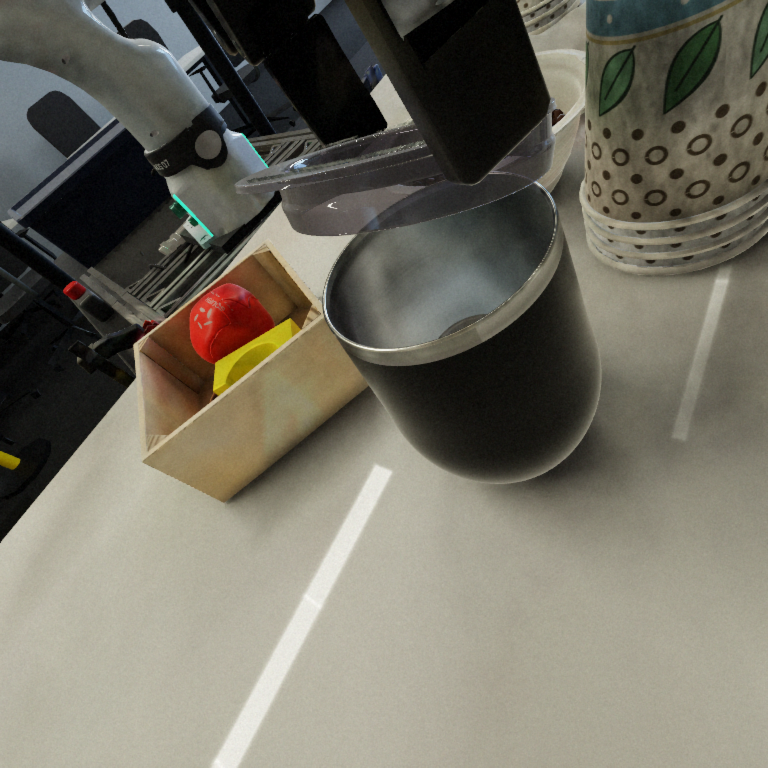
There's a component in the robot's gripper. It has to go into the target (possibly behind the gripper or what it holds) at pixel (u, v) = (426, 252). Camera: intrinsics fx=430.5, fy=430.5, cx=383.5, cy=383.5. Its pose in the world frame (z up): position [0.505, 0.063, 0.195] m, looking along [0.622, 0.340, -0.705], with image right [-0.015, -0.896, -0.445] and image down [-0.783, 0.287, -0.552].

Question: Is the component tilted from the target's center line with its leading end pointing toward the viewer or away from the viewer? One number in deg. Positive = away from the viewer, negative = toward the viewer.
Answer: -16
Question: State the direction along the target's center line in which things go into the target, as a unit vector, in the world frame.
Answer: [0.00, 0.00, -1.00]
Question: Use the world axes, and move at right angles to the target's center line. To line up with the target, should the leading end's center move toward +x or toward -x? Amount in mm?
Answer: 1.2 mm -x
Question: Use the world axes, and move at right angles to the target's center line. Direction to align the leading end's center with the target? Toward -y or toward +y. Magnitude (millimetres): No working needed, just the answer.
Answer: 3.8 mm +y
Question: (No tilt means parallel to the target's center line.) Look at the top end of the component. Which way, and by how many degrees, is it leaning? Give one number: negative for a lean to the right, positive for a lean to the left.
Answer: -16°
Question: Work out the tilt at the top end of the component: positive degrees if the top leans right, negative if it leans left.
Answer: +16°
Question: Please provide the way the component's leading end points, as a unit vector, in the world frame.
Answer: [-0.30, 0.22, -0.93]
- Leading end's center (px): [413, 193]
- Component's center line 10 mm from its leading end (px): [407, 154]
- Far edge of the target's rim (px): [403, 200]
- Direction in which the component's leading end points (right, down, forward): [0.22, 0.81, 0.54]
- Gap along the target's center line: 19.4 mm
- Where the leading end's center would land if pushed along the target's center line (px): [437, 245]
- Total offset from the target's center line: 4.0 mm
